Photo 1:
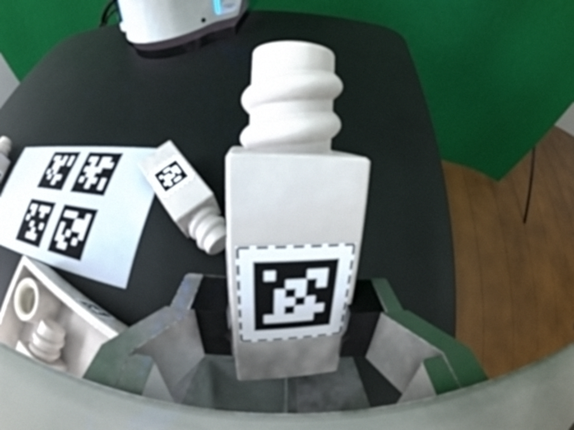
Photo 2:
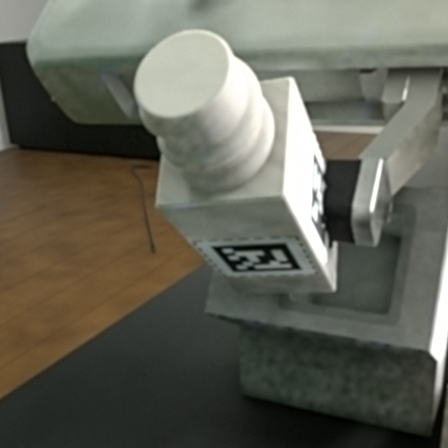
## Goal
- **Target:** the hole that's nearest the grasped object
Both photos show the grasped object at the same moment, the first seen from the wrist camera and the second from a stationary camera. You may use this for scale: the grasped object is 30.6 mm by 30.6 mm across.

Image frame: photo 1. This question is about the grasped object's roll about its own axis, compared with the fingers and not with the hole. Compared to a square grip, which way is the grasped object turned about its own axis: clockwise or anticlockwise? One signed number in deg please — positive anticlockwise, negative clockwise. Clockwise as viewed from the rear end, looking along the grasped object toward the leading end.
8
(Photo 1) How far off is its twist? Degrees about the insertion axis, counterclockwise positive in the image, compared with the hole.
+10
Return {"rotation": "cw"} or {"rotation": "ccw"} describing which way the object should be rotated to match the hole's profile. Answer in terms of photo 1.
{"rotation": "cw"}
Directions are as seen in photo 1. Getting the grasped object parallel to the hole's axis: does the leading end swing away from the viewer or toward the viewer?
toward
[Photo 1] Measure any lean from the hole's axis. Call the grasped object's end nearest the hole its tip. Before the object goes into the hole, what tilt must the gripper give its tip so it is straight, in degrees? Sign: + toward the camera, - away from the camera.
+9°
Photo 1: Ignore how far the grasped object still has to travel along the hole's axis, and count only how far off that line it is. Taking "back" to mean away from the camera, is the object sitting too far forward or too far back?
too far back
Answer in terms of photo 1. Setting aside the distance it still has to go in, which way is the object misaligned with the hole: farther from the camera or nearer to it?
Farther
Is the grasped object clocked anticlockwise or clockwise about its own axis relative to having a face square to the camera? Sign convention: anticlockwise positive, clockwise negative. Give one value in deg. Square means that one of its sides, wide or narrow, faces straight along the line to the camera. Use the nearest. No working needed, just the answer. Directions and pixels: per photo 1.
10
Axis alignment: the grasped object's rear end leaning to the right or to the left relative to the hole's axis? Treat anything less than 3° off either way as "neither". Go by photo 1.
neither
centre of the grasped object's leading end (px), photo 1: [281, 345]
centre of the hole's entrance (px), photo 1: [242, 390]
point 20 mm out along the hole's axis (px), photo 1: [240, 348]
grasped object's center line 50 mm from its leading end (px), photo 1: [287, 198]
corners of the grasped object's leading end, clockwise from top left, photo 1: [235, 320], [313, 315], [337, 371], [237, 381]
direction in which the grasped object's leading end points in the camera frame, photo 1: [-0.04, 0.96, 0.28]
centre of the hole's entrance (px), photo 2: [345, 258]
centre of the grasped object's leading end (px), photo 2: [287, 247]
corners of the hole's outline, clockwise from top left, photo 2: [305, 206], [405, 214], [388, 315], [288, 300]
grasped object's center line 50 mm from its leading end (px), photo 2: [239, 169]
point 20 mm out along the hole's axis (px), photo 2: [332, 244]
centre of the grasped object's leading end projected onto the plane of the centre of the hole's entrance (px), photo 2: [304, 261]
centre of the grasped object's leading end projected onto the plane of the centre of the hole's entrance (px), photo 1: [278, 388]
